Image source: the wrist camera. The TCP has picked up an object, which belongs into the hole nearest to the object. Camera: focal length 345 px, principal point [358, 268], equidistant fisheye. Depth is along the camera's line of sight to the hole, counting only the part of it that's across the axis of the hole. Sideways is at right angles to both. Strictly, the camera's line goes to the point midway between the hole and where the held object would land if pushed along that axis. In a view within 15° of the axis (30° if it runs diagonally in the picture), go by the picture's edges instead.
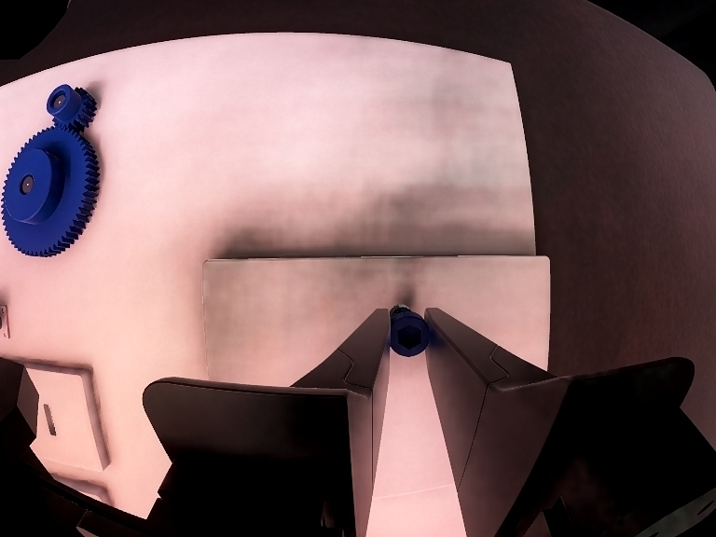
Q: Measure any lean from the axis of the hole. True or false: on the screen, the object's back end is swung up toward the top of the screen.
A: False

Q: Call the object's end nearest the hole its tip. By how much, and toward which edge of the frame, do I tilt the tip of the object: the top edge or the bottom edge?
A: 9.2° toward the bottom edge

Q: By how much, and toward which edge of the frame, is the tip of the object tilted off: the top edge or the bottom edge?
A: 9.2° toward the top edge

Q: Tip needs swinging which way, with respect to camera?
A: Toward the camera.

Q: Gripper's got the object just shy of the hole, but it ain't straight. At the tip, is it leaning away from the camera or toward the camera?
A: Away
